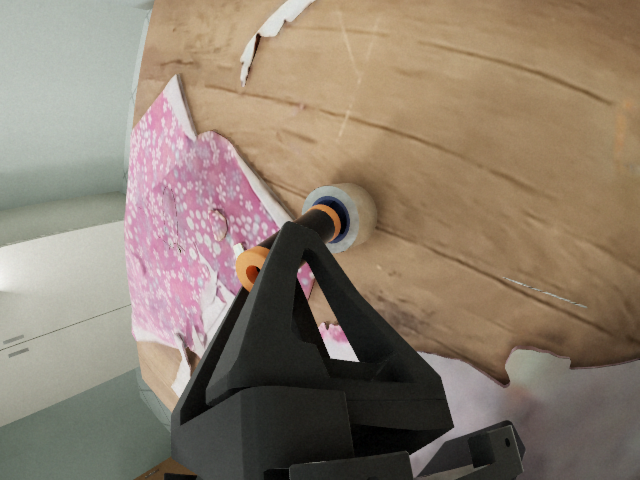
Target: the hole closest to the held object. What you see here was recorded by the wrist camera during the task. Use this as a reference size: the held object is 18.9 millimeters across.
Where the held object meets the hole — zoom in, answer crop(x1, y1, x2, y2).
crop(210, 140, 380, 310)
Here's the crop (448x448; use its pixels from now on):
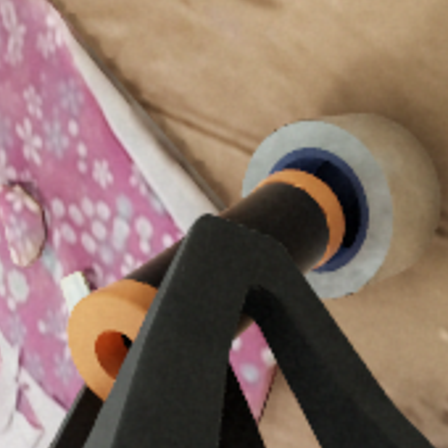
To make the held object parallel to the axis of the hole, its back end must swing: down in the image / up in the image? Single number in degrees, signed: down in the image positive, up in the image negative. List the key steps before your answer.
Leading end at [298, 217]
50 mm back along its center line: [147, 335]
If it were straight, that would be at [105, 273]
The difference has a component of 71.1 px down in the image
At about 7.03 px/mm, that's 71.1 / 7.03 = 10.1 mm
Its back end leans asin(10.1 / 50) = 12° that way, so its leading end points up in the image
Final answer: -12
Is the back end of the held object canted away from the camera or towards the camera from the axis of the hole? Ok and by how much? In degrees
4° towards
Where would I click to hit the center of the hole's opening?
[313, 210]
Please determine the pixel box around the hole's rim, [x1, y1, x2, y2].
[268, 156, 360, 263]
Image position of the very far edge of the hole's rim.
[271, 222]
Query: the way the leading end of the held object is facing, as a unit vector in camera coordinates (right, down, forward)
[0.43, -0.37, 0.82]
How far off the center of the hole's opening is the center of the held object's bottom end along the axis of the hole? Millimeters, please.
3.0 mm
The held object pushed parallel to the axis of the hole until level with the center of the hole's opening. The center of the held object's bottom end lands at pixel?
[307, 215]
